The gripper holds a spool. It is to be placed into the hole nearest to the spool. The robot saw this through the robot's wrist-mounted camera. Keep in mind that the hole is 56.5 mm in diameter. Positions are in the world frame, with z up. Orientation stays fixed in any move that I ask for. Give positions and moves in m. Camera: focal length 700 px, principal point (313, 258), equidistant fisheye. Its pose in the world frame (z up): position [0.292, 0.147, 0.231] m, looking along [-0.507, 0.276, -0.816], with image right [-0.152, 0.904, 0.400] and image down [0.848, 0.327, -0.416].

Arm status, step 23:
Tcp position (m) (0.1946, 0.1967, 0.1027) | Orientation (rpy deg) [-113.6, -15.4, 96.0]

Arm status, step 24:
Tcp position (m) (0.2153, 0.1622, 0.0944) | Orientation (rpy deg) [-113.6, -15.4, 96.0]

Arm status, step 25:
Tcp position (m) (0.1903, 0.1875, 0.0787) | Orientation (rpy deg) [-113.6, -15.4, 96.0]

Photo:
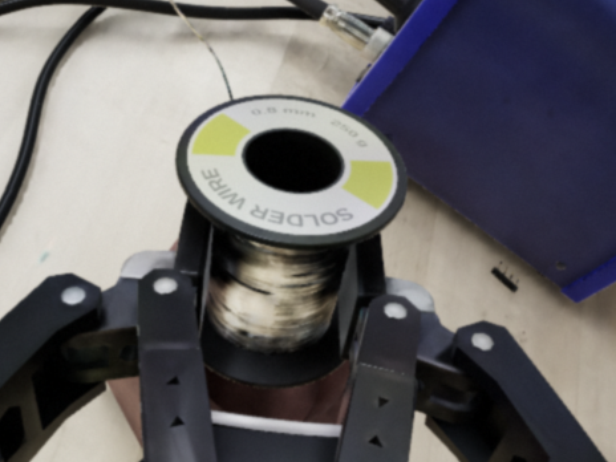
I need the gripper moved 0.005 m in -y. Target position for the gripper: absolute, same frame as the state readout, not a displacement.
(0.1903, 0.1825, 0.0787)

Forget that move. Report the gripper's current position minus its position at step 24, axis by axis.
(-0.0250, 0.0253, -0.0157)

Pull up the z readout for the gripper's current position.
0.0787 m
